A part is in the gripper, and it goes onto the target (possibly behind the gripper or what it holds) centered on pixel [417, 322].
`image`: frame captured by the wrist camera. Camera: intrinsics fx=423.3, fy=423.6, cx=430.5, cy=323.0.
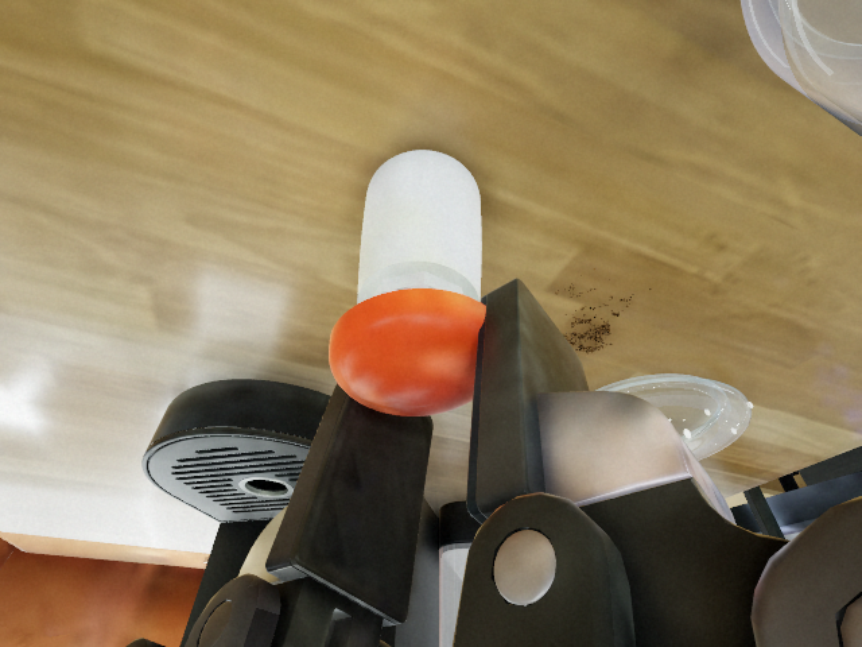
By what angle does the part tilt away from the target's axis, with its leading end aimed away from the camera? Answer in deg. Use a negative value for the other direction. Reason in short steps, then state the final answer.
If it were straight, the part would be seen about 51° from end-on
It's seen about 55° from end-on
Its back end leans 55 - 51 = 4° further from the camera, so its leading end points nearer to the camera
So: -4

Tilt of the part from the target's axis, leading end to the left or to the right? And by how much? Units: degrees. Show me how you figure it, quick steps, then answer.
Leading end at (417, 344)
10 mm back along its center line: (420, 396)
If it were straight, that would be at (414, 394)
The difference has a component of 5.6 px to the right
At about 6.39 px/mm, that's 5.6 / 6.39 = 0.9 mm
Its back end leans asin(0.9 / 10) = 5° that way, so its leading end points to the left
So: 5 deg left

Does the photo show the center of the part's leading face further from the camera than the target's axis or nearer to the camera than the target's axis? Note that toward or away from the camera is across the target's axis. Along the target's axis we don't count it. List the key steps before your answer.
Leading end at (417, 344), target at (417, 322)
Gap along the axis ≈ 18.3 mm
Pushed straight on, it lands at (420, 273)
Its miss has a component of 48.7 px nearer to the camera
Scale that way ≈ 3.33 px/mm
Offset = 48.7 / 3.33 = 14.6 mm
So: nearer
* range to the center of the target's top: 9.6 cm
